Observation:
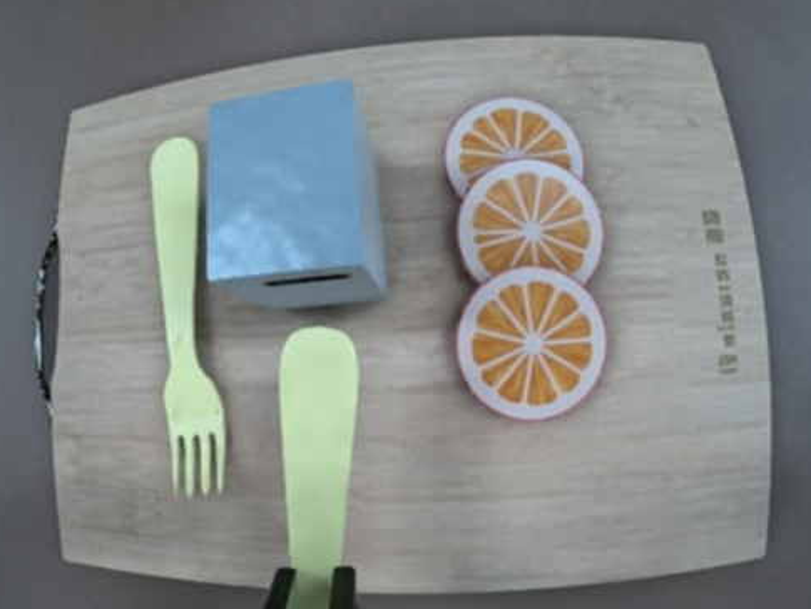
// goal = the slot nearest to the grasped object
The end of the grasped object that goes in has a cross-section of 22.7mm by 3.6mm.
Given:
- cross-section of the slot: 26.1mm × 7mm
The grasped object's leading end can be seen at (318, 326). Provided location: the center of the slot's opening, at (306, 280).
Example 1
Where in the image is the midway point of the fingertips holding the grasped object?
(316, 596)
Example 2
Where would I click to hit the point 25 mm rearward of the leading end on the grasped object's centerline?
(319, 414)
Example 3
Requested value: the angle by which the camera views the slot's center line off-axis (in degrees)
78
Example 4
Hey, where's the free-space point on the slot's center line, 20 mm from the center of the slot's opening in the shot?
(309, 345)
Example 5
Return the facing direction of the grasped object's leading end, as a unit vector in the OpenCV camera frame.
[-0.01, -1.00, 0.09]
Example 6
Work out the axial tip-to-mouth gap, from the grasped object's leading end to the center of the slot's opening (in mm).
15.5
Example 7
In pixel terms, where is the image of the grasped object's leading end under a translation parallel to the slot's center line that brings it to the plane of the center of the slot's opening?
(315, 273)
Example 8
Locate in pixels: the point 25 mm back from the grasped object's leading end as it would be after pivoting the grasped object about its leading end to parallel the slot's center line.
(324, 413)
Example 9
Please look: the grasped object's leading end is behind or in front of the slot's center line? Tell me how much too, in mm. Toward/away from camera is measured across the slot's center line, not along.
Can't tell exactly from this view: somewhere between 18.0 mm in front and 7.0 mm in front. I'd look again from closer, or from another side.
